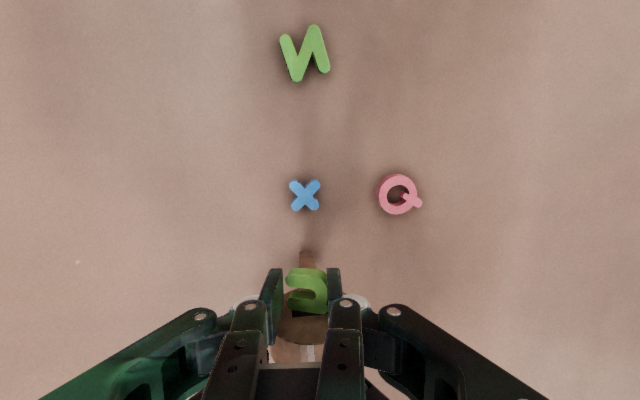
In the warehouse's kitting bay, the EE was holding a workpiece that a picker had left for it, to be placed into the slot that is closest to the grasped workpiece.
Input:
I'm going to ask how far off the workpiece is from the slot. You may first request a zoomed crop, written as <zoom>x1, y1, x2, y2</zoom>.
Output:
<zoom>280, 240, 380, 340</zoom>
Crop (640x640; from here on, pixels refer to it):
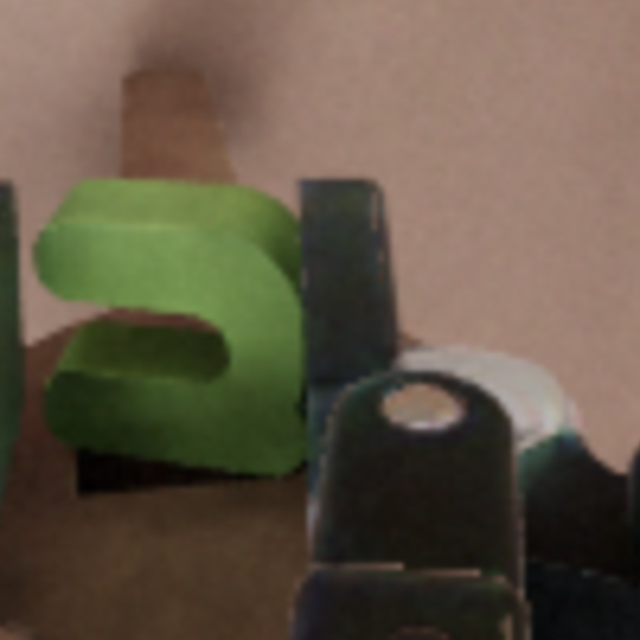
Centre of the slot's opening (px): (212, 451)
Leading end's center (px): (194, 441)
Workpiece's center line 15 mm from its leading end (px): (181, 289)
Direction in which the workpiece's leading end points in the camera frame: [0.07, 0.97, 0.23]
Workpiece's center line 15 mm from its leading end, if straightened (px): (187, 291)
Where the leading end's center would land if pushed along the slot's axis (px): (195, 464)
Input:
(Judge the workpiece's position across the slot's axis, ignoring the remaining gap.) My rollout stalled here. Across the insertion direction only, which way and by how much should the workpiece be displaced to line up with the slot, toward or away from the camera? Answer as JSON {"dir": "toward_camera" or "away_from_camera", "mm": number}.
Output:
{"dir": "away_from_camera", "mm": 1.7}
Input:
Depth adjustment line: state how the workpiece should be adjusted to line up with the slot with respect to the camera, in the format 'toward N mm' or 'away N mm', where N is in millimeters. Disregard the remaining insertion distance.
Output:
away 1.7 mm
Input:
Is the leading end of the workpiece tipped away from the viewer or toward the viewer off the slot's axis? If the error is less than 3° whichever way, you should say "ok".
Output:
ok
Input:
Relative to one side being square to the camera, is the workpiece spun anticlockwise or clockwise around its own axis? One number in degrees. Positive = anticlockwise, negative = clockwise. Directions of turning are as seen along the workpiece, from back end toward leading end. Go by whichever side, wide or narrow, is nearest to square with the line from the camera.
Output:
-18
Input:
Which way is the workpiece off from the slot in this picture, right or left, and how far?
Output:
Left, 1.5 mm
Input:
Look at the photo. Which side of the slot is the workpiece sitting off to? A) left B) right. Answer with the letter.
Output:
A
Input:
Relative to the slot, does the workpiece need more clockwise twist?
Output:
No.
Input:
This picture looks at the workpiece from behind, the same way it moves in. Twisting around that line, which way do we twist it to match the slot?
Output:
Counterclockwise.
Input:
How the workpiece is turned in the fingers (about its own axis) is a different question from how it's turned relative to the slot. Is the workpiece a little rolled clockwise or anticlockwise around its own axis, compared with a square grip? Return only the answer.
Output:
Clockwise
